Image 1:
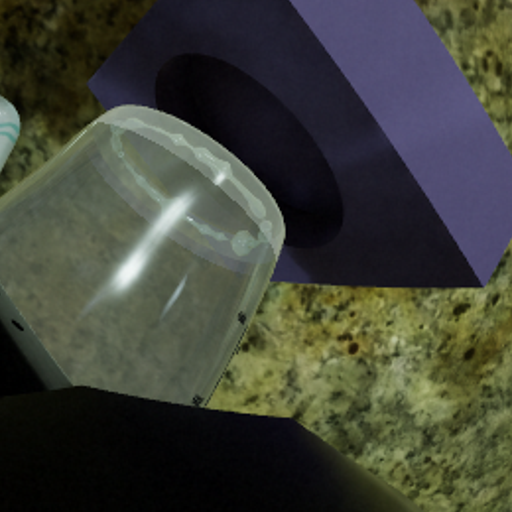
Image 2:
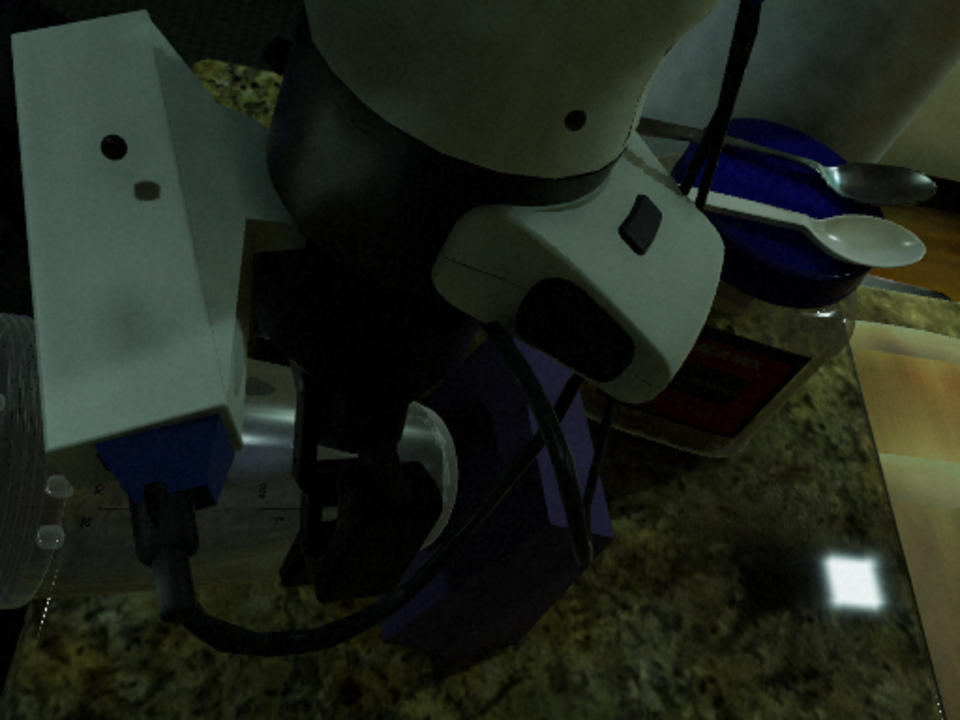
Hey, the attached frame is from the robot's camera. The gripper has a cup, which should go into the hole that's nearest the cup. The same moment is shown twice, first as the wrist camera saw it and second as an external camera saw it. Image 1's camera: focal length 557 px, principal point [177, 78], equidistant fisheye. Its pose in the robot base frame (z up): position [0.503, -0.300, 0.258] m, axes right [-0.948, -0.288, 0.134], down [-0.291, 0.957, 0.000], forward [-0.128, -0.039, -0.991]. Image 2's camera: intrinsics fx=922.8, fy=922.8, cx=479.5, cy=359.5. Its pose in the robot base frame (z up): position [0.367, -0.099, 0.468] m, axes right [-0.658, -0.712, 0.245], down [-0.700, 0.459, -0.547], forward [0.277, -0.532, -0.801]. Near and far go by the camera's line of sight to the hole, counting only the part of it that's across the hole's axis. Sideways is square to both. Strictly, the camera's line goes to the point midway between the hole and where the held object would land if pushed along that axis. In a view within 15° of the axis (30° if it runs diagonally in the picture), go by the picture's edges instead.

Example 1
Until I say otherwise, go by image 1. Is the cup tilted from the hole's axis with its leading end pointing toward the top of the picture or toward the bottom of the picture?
up
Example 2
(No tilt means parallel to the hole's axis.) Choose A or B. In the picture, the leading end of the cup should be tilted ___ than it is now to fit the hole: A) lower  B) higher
A
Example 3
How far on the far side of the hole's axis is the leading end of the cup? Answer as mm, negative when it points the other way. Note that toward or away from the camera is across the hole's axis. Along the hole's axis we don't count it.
11.7
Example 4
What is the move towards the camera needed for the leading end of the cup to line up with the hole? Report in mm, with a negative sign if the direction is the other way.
11.7
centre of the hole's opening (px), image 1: [240, 158]
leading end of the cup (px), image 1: [196, 176]
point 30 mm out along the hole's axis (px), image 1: [169, 223]
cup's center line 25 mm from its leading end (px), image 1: [148, 238]
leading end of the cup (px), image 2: [416, 478]
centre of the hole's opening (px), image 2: [449, 474]
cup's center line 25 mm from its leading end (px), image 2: [371, 476]
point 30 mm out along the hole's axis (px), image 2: [393, 461]
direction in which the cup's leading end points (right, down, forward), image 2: [0.76, 0.12, 0.63]
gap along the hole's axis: 9.6 mm
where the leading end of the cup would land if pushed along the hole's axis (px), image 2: [434, 482]
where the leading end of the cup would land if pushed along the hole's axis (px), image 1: [216, 158]
